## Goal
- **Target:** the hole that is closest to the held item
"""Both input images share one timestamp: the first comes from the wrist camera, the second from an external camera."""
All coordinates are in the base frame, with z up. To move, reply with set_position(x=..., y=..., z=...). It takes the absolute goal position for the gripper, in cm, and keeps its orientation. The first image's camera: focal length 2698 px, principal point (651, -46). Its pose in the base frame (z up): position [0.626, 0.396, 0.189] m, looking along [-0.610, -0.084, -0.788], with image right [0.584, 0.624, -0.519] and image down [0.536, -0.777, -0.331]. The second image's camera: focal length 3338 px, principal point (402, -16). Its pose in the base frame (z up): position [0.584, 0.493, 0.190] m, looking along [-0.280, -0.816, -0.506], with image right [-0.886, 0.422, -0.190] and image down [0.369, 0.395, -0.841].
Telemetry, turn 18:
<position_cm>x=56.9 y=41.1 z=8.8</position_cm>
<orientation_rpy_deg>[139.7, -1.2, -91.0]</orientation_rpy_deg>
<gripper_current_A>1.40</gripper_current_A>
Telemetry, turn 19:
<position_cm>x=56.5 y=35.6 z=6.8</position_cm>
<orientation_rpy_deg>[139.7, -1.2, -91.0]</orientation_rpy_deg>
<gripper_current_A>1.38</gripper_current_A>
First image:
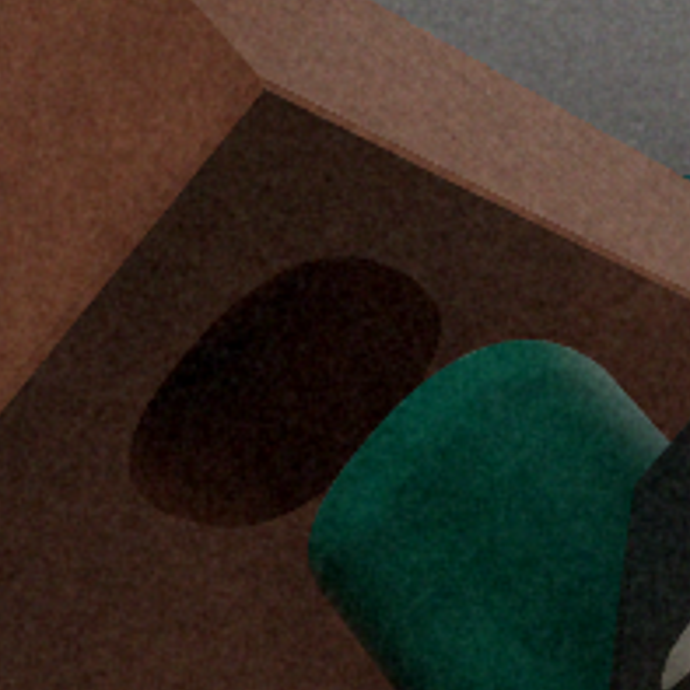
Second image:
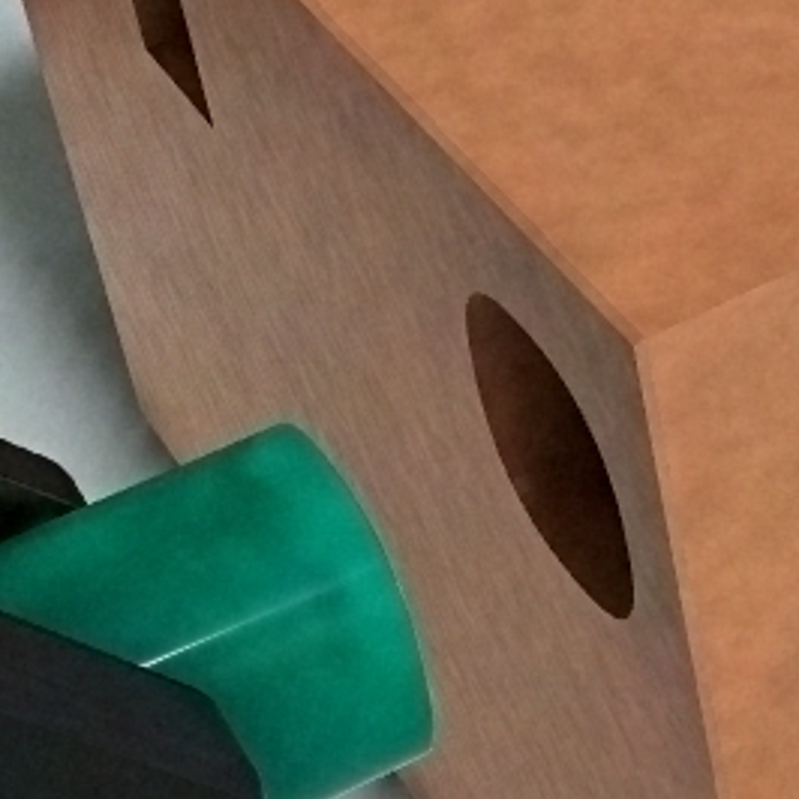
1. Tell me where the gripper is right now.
x=56.5 y=35.6 z=6.8
